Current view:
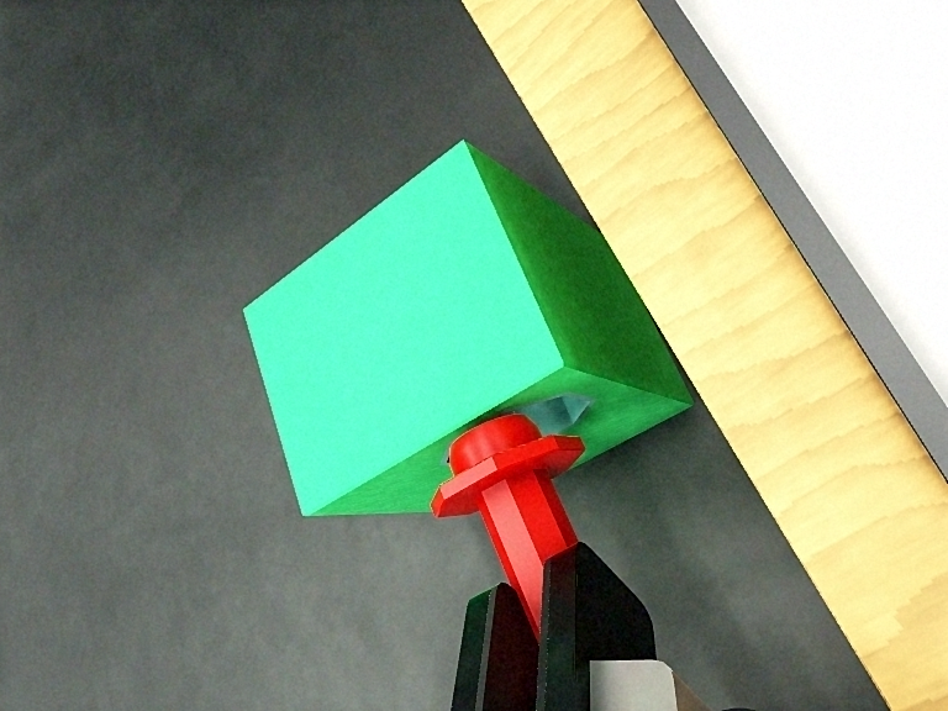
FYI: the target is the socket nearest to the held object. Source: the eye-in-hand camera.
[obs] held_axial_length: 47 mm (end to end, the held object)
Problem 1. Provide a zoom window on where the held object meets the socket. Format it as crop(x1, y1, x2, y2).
crop(330, 241, 800, 711)
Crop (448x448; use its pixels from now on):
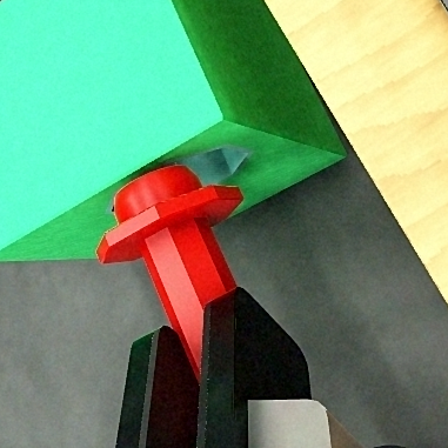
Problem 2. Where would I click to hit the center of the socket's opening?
(179, 182)
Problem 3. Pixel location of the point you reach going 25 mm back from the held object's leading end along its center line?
(203, 303)
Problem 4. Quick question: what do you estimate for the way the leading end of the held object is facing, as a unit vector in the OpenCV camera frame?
[-0.38, -0.86, 0.34]
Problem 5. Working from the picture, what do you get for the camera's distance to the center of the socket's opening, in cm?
16.8 cm
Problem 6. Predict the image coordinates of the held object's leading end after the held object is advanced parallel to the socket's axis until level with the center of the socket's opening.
(147, 172)
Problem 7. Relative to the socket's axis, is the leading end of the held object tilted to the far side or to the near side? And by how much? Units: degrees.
near side, 1 degree
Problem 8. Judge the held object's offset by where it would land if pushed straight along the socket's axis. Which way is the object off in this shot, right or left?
It's off to the left.
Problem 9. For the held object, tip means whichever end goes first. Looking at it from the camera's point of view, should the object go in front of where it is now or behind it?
behind
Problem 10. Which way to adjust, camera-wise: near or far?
Far.
